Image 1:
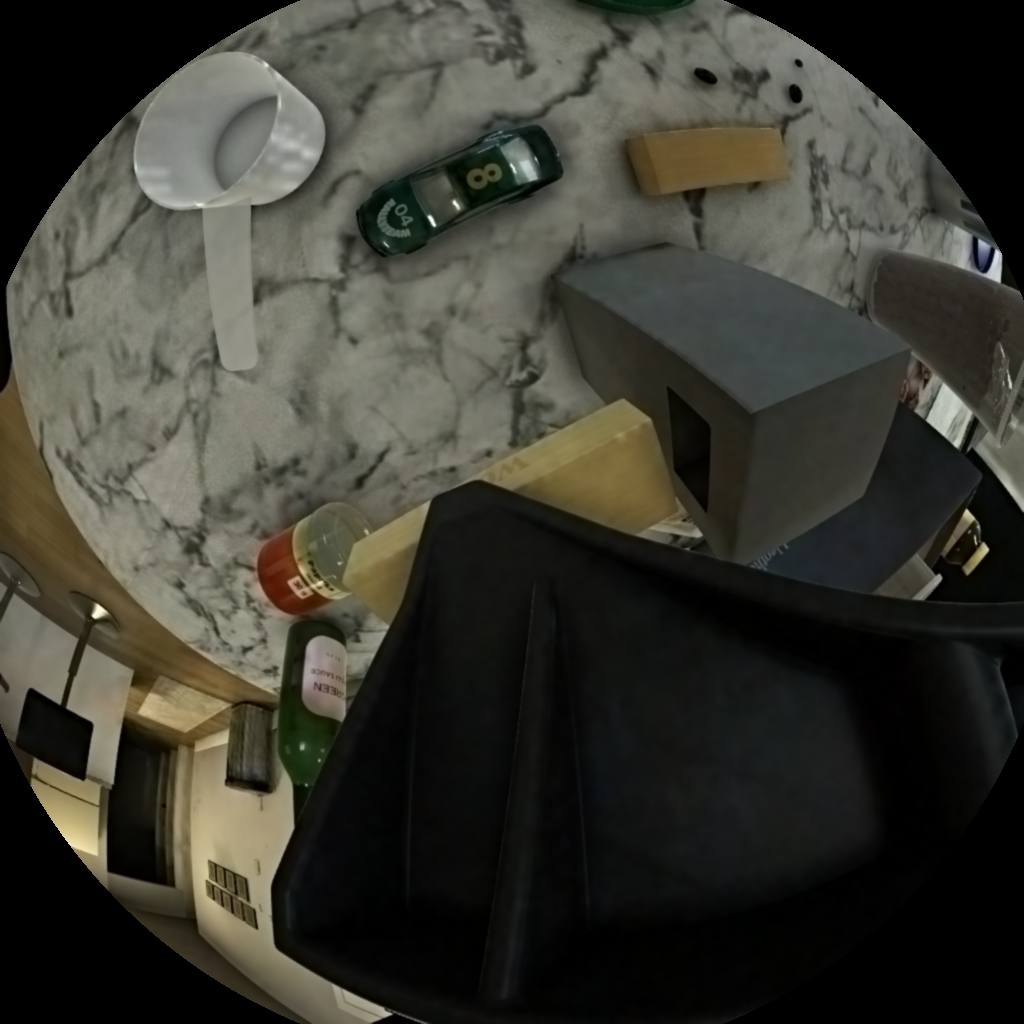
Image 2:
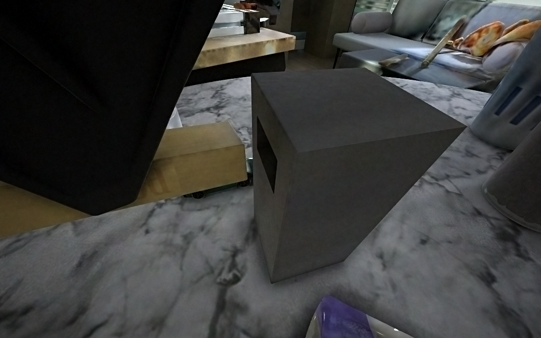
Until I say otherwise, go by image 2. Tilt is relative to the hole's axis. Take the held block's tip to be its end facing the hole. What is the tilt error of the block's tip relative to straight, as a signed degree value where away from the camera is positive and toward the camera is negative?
+5°
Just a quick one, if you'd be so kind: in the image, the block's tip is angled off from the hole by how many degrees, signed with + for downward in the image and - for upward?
-2°
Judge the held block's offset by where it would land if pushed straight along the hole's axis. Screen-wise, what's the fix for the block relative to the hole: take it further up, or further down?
Take it further down on the screen.
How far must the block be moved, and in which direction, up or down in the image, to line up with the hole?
3.5 mm down
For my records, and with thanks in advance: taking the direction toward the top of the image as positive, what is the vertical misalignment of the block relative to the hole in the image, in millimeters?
+3.5 mm
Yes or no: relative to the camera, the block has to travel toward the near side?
Yes
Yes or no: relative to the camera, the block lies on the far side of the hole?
Yes
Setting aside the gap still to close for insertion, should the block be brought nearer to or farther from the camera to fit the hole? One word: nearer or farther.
nearer
